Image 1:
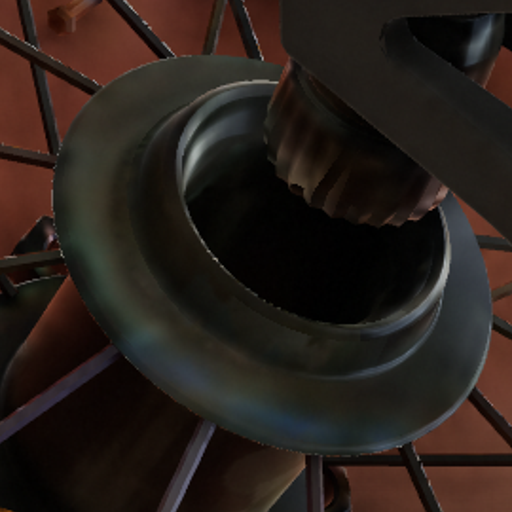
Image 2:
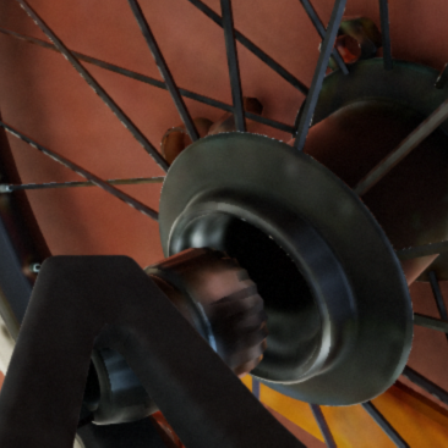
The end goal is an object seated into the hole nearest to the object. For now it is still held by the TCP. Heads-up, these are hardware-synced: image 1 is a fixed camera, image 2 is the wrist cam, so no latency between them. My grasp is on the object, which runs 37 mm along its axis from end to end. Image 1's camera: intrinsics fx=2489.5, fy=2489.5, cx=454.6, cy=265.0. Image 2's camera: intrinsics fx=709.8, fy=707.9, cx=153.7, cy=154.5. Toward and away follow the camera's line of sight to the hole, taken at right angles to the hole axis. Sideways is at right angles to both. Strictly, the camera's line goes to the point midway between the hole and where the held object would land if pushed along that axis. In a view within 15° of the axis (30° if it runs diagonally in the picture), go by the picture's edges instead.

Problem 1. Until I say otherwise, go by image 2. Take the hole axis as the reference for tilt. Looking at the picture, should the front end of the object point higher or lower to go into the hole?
higher
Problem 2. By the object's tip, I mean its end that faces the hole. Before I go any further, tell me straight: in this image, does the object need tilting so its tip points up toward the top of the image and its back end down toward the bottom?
Yes
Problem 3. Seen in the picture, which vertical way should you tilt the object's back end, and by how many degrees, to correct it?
Down, 12°
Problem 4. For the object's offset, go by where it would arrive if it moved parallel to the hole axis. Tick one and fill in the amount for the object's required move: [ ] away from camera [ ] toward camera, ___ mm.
Away from camera, 3.3 mm
